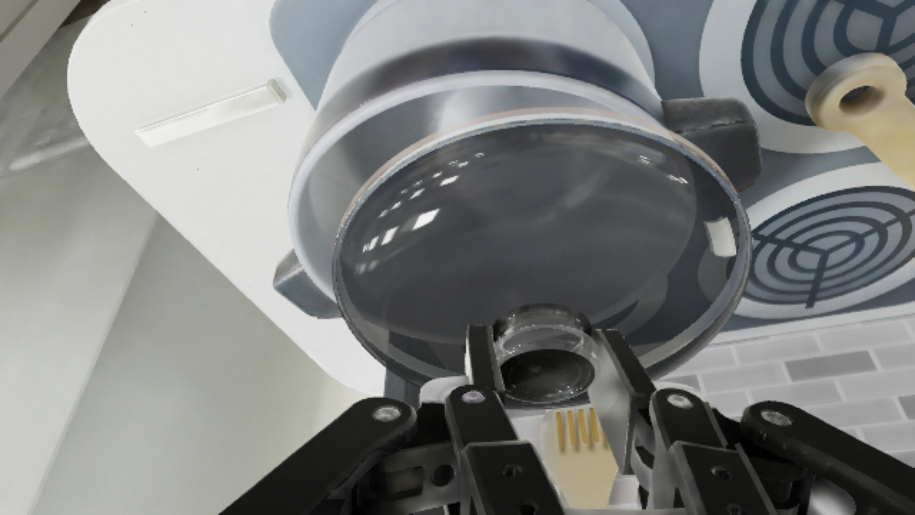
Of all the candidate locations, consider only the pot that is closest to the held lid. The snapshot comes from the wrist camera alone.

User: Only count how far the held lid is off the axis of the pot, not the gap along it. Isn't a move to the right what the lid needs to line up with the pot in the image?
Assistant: No
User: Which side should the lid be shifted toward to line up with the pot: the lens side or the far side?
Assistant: the lens side
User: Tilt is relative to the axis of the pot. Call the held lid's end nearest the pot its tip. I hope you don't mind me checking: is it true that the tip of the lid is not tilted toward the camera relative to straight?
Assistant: Yes
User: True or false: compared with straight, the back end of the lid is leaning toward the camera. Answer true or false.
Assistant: true
